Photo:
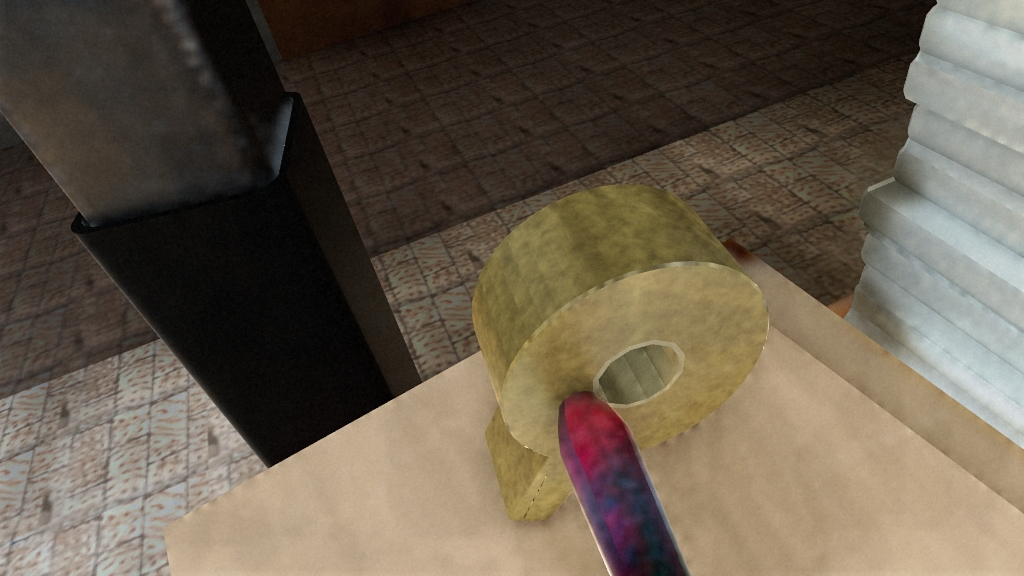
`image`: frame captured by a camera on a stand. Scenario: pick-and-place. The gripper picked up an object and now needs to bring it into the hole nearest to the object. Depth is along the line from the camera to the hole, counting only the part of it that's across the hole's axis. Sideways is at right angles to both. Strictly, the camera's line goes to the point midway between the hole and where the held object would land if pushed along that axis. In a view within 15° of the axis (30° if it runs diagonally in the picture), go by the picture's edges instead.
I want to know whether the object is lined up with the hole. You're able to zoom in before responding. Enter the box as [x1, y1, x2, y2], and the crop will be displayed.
[430, 226, 780, 576]
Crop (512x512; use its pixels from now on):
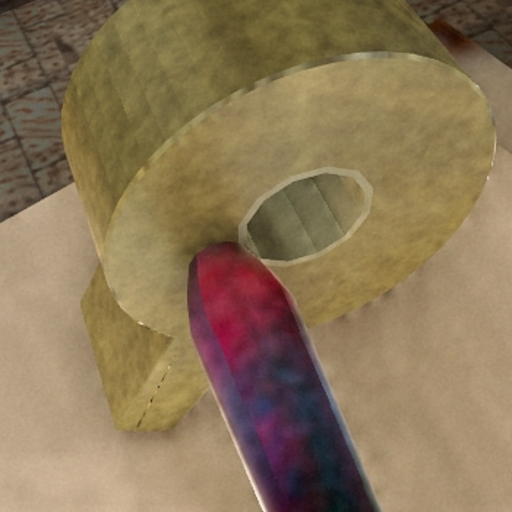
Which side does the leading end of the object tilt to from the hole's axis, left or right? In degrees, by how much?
1 degree right
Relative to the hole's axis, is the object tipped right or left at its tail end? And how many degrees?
1 degree left
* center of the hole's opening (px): [305, 219]
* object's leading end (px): [218, 261]
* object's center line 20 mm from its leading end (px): [264, 371]
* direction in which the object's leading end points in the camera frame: [-0.26, -0.65, 0.71]
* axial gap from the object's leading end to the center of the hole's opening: 1.1 mm
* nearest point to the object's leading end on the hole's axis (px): [308, 224]
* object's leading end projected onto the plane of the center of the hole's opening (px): [215, 256]
